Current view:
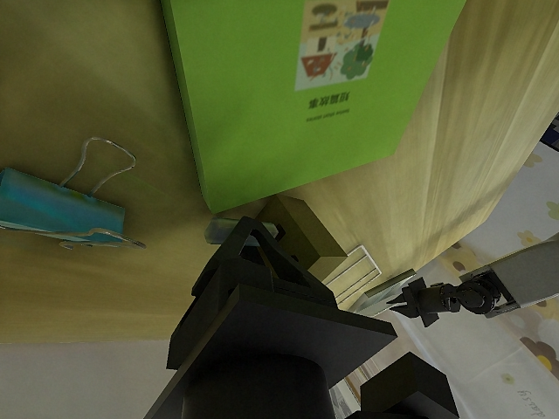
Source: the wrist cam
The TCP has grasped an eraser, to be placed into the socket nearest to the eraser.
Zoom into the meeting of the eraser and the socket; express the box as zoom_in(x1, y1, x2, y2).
zoom_in(200, 180, 310, 290)
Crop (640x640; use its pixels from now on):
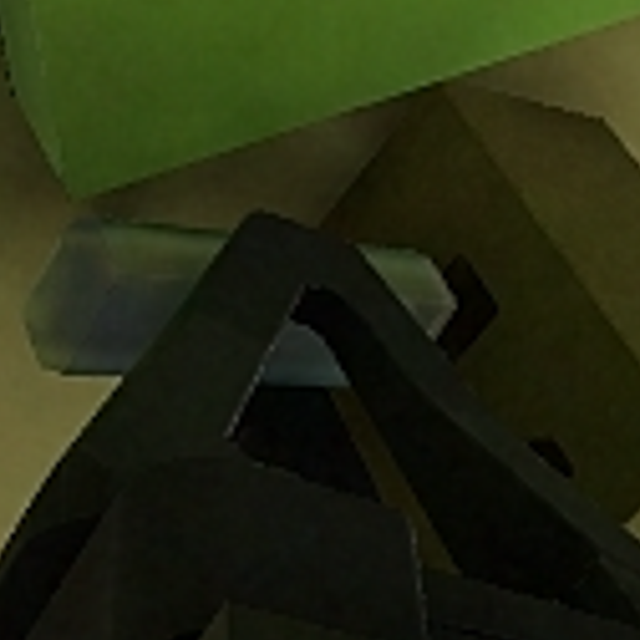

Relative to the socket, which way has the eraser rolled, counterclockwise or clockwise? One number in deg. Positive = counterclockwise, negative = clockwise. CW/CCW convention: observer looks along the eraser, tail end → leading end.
2
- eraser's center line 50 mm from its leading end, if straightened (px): (98, 294)
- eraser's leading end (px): (418, 321)
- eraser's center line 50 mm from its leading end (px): (55, 294)

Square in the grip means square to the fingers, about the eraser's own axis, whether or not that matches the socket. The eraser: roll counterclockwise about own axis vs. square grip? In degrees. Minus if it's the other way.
1

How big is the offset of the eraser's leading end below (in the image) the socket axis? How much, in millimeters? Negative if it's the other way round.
0

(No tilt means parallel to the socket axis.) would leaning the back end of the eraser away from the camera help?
no
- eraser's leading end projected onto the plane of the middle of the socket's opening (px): (433, 322)

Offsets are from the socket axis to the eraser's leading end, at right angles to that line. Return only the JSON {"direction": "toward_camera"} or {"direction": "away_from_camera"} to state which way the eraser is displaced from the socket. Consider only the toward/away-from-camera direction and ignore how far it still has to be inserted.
{"direction": "away_from_camera"}

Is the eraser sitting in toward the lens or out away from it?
out
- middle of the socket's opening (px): (441, 324)
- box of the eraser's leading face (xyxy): [377, 254, 462, 388]
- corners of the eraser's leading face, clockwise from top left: (432, 254), (462, 305), (404, 388), (377, 337)
